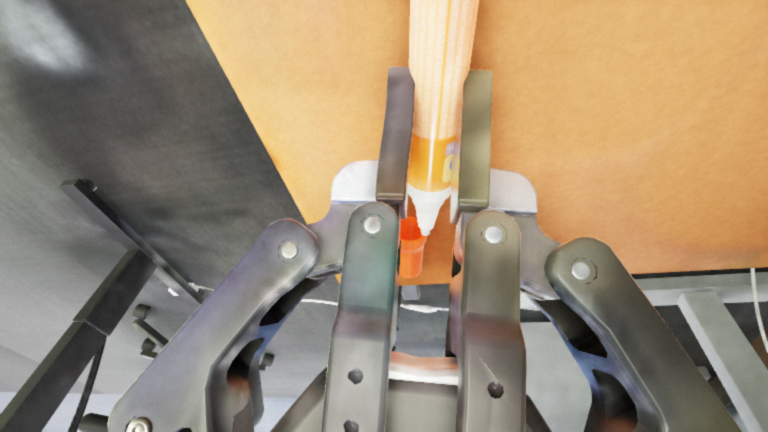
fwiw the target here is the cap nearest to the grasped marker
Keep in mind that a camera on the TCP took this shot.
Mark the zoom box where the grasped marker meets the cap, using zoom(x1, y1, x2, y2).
zoom(360, 150, 490, 280)
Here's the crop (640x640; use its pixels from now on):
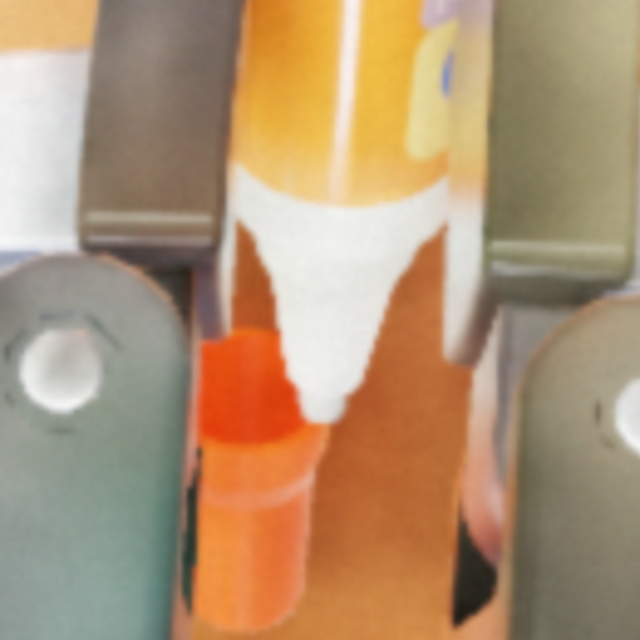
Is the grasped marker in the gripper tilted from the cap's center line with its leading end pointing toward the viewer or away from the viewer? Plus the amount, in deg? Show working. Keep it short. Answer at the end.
Leading end at x=321, y=412
30 mm back along its center line: x=345, y=118
If it were straight, that would be at x=340, y=115
The difference has a component of 3.1 px toward the viewer
At about 9.03 px/mm, that's 3.1 / 9.03 = 0.3 mm
Its tail end leans asin(0.3 / 30) = 1° that way, so its leading end points away from the viewer
=> 1 degree away
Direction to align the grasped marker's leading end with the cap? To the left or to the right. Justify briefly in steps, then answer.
Leading end at x=321, y=412, cap at x=246, y=388
Gap along the axis ≈ 4.1 mm
Pushed straight in, it lands at x=319, y=446
Its miss has a component of 75.0 px to the right
Scale that way ≈ 12.02 px/mm
Offset = 75.0 / 12.02 = 6.2 mm
=> Left
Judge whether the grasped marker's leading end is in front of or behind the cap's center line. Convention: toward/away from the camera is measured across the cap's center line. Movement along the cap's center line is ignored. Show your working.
Leading end at x=321, y=412, cap at x=246, y=388
Gap along the axis ≈ 4.1 mm
Pushed straight in, it lands at x=319, y=446
Its miss has a component of 54.2 px toward the viewer
Scale that way ≈ 8.85 px/mm
Offset = 54.2 / 8.85 = 6.1 mm
=> In front
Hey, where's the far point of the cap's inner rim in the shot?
x=249, y=335
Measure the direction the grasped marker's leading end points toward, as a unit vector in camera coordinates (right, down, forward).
[0.03, 0.70, 0.71]
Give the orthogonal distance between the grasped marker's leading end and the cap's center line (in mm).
8.7
